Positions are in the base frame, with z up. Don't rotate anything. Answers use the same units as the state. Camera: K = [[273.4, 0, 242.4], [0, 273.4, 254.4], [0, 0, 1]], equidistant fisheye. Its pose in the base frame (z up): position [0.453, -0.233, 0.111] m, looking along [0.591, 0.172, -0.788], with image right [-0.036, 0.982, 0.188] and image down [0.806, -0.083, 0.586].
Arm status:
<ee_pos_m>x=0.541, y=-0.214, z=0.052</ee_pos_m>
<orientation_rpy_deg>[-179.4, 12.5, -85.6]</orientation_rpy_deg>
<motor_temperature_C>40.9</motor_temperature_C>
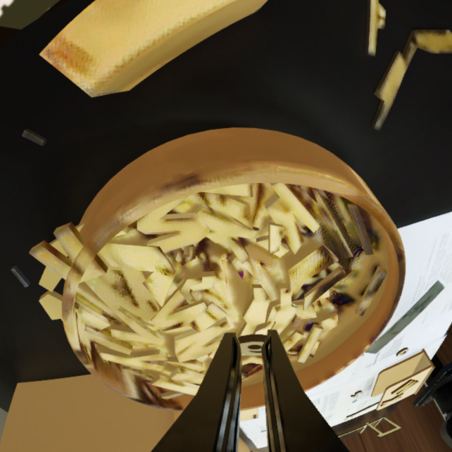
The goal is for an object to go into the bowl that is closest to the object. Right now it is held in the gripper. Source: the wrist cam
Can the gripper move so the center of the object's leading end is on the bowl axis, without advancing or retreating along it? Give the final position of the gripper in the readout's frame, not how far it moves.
x=0.553, y=-0.214, z=0.052
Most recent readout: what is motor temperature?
40.9 C
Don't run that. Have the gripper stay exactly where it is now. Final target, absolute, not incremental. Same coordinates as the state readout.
x=0.541, y=-0.214, z=0.052
